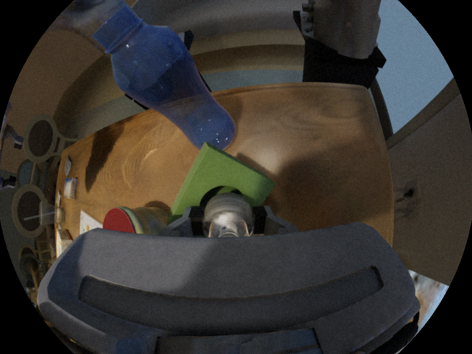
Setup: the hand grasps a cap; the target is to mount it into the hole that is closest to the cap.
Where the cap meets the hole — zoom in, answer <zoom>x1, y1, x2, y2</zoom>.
<zoom>190, 170, 290, 270</zoom>
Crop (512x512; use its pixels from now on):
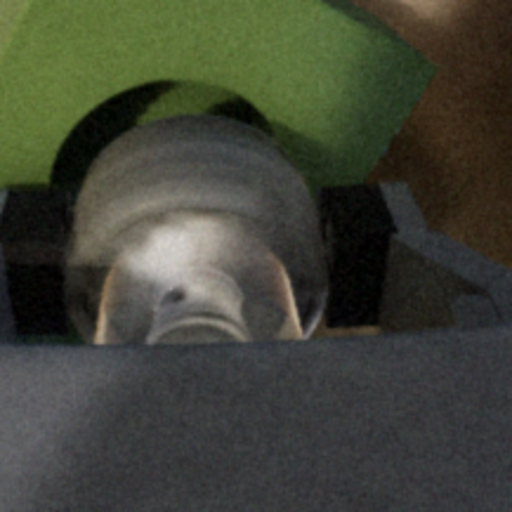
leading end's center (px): (193, 216)
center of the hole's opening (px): (169, 190)
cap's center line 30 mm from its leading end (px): (198, 331)
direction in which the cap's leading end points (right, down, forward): [-0.06, -0.35, 0.93]
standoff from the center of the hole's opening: 6 mm
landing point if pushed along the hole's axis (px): (187, 199)
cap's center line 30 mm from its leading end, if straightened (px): (239, 328)

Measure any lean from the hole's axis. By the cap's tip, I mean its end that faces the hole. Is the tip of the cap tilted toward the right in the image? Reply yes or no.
yes

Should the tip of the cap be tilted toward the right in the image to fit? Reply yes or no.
no

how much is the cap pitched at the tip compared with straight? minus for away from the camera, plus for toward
-4°

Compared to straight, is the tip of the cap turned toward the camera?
No
